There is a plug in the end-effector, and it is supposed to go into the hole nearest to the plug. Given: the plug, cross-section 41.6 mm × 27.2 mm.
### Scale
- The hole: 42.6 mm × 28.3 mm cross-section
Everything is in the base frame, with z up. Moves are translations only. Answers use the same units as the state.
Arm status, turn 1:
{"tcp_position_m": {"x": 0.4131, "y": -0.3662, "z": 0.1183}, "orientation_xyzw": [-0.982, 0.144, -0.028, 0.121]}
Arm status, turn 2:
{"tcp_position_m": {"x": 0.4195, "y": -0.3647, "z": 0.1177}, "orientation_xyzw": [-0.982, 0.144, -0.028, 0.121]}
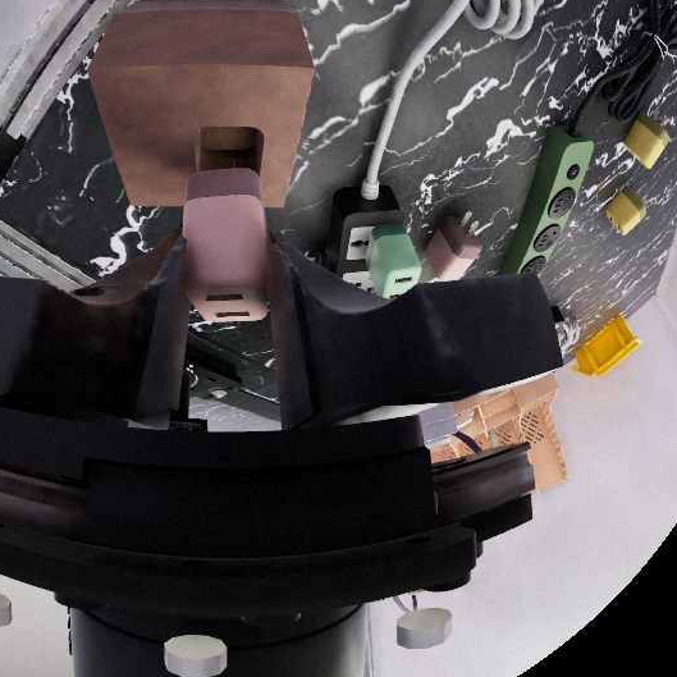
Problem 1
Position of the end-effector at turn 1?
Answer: {"x": 0.4131, "y": -0.3662, "z": 0.1183}

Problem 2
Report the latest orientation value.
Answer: [-0.982, 0.144, -0.028, 0.121]

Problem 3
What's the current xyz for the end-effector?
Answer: {"x": 0.4195, "y": -0.3647, "z": 0.1177}
